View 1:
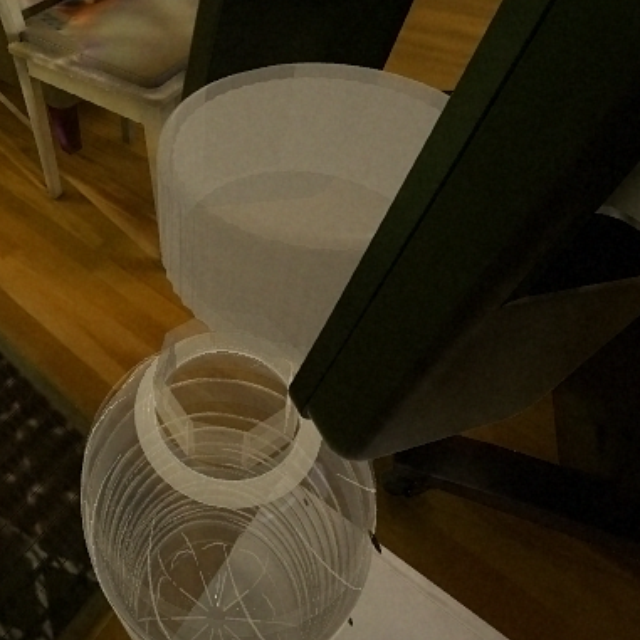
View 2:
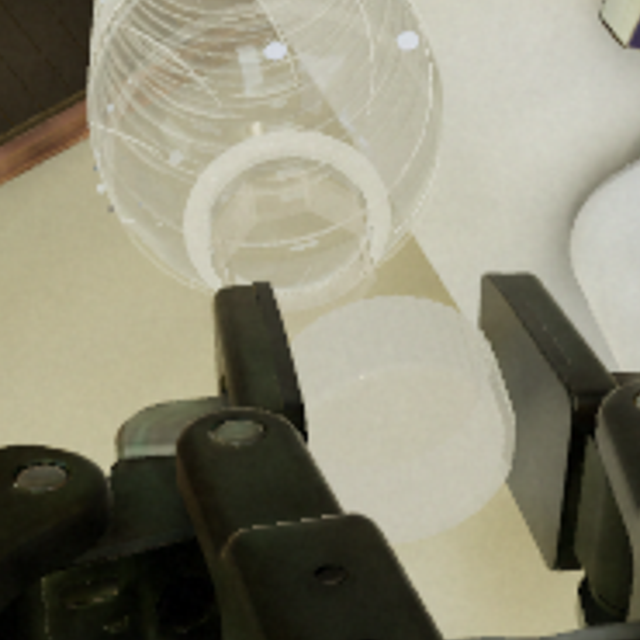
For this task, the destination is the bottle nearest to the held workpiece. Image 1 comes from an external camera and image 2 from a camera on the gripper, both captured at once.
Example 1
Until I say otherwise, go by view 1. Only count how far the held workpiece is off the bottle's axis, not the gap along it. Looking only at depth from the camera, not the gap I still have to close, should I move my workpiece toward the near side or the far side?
Toward the far side.
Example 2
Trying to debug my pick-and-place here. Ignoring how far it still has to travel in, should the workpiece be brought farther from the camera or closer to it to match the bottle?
Farther
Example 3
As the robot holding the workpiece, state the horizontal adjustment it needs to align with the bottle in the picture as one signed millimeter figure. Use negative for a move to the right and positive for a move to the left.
+7.2 mm
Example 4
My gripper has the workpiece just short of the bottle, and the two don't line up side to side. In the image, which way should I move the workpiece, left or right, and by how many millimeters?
Left, 7.2 mm
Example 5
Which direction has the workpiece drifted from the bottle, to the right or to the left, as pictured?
It has drifted to the right.
